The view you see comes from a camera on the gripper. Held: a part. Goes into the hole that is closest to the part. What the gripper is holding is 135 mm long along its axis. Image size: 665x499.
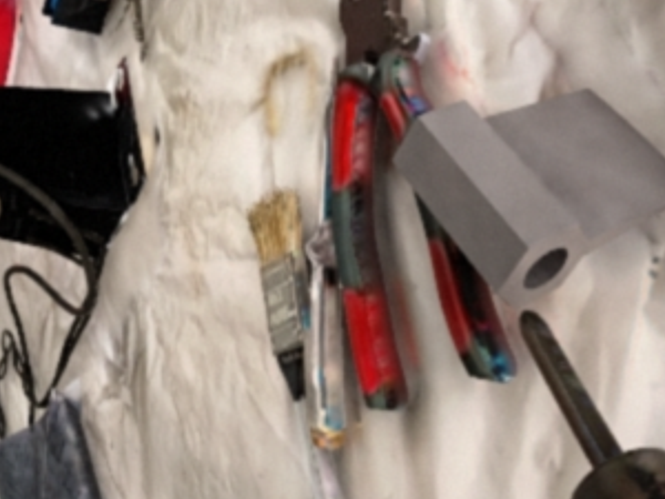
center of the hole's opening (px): (545, 268)
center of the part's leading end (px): (524, 312)
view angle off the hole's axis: 65.7°
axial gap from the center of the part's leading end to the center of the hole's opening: 5.1 mm
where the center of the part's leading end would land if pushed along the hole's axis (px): (510, 295)
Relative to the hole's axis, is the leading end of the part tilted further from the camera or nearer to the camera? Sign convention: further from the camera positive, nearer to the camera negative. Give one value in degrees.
+26.6
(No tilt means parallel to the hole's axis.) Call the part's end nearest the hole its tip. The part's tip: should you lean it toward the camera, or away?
toward
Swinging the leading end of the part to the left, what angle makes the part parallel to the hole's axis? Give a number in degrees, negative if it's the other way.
+6.7
